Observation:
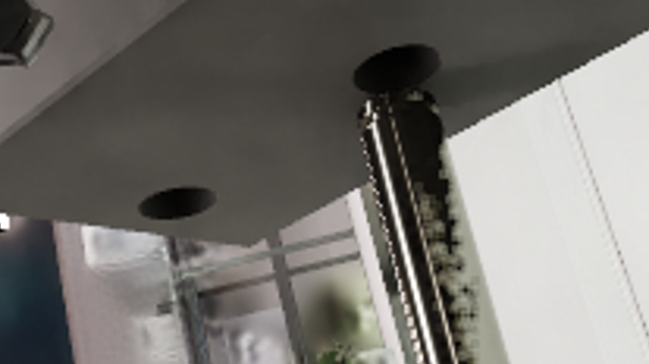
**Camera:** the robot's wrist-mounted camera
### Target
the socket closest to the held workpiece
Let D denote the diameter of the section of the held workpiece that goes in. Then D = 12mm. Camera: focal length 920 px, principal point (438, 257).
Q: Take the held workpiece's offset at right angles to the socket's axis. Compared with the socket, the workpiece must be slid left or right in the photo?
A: Right
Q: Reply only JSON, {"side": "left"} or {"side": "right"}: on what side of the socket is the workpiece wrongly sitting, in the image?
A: {"side": "left"}
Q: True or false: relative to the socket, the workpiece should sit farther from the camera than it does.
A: False
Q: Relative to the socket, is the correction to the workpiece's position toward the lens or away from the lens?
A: Toward the lens
